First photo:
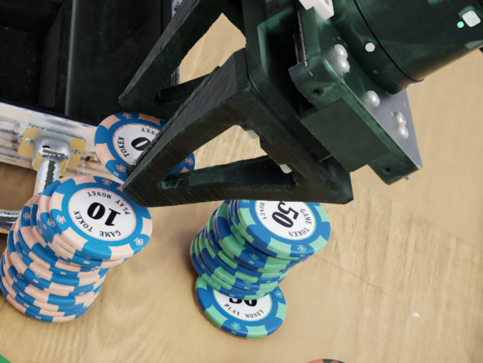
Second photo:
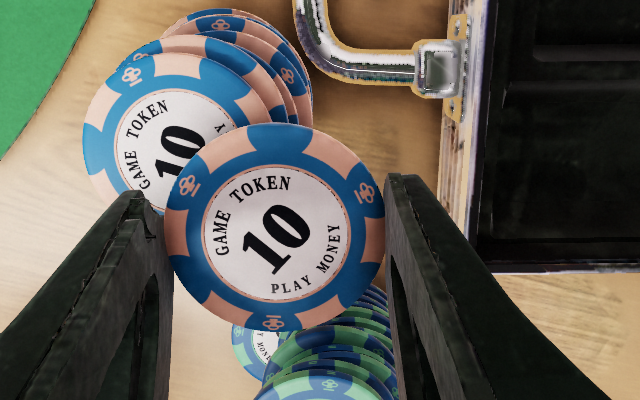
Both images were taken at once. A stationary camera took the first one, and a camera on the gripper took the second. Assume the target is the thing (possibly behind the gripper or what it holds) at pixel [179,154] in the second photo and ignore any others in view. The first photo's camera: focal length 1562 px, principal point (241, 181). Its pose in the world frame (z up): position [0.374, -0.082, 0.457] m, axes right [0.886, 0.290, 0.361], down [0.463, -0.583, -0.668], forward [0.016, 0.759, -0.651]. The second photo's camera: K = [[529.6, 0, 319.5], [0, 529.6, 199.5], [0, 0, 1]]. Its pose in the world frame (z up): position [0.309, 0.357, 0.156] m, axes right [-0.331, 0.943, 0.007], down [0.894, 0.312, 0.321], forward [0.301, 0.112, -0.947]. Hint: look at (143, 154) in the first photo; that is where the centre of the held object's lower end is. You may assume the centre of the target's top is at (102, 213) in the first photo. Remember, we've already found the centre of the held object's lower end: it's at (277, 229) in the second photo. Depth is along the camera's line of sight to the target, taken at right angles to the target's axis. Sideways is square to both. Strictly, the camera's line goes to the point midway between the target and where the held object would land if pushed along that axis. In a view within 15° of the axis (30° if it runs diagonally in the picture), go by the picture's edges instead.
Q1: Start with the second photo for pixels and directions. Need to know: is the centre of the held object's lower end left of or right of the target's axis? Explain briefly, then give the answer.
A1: Leading end at (277, 229), target at (179, 154)
Gap along the axis ≈ 15.3 mm
Pushed straight on, it lands at (282, 202)
Its miss has a component of 113.5 px right
Scale that way ≈ 4.9 px/mm
Offset = 113.5 / 4.9 = 23.2 mm
So: Right
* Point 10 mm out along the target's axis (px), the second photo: (166, 167)
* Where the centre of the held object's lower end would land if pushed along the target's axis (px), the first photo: (130, 181)
